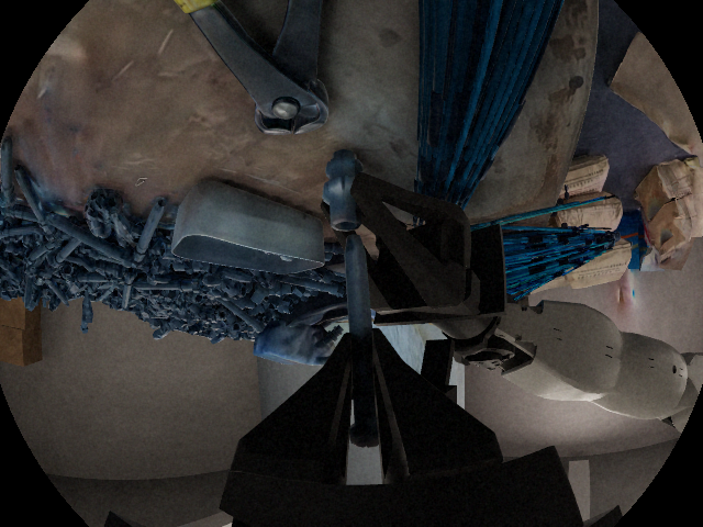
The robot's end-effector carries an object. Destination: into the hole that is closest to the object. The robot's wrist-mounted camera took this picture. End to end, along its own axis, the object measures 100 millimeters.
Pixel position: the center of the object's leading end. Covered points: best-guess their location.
(353, 236)
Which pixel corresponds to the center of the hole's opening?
(346, 225)
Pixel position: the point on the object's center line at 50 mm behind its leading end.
(361, 341)
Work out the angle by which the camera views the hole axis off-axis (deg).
68°
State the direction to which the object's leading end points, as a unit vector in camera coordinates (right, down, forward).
[-0.07, -0.97, 0.25]
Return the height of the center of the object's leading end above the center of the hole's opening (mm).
5.0 mm
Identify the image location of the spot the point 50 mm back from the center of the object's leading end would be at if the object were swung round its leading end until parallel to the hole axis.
(358, 341)
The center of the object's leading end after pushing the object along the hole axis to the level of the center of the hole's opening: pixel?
(353, 227)
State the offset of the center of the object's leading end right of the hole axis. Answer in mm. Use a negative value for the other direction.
3.4
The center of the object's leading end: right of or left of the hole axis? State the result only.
right
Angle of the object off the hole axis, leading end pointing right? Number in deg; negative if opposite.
-2
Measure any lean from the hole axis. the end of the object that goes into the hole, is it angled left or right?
left
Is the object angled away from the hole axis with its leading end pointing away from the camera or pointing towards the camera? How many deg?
away, 1°
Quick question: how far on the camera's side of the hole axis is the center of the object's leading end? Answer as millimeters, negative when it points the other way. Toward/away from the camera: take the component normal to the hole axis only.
-2.5
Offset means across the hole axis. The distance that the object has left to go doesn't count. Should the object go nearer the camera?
Yes
